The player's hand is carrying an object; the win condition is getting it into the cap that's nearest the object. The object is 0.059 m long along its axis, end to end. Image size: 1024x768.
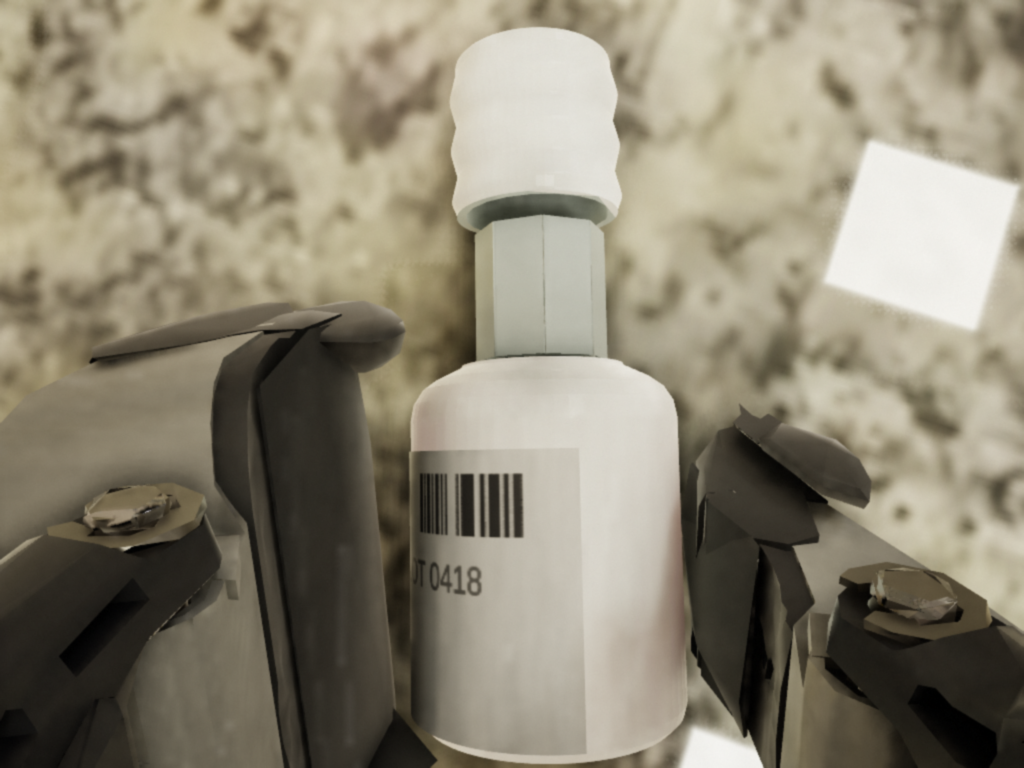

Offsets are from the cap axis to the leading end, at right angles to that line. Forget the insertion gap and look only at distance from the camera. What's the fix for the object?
Move it toward the camera.

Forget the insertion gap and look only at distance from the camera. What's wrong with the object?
Too far from the camera.
